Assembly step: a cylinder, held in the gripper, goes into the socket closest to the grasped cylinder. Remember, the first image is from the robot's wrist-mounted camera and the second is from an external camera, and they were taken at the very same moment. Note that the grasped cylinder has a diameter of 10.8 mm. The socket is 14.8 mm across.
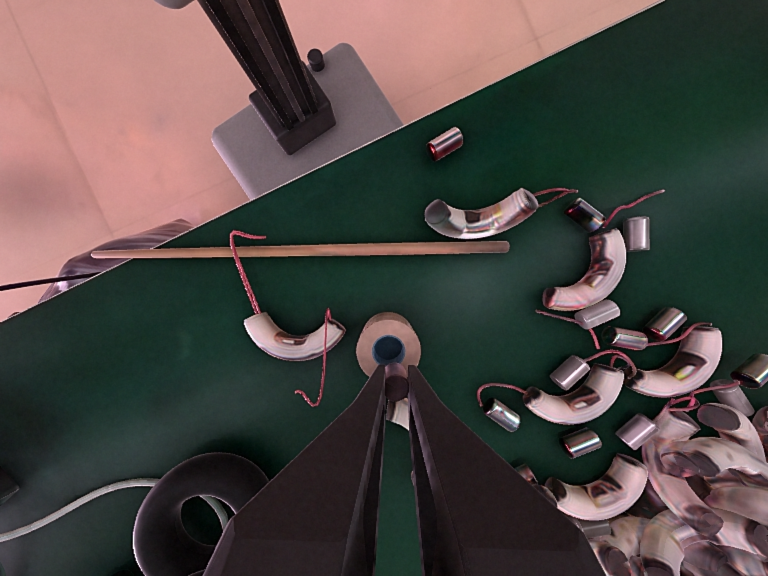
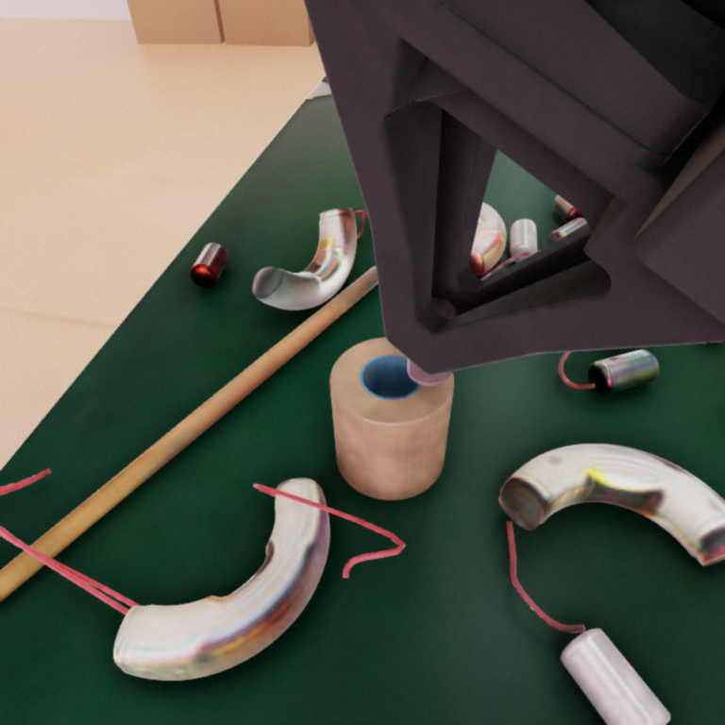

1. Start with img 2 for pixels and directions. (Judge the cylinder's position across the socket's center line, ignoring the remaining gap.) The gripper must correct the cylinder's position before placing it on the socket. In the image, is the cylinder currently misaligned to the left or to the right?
To the right

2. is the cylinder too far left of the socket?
no

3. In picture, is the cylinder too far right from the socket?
Yes

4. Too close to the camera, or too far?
Too close.

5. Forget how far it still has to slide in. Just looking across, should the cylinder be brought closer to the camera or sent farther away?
farther away

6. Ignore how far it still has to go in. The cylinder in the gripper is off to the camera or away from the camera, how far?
To the camera, 2 mm.
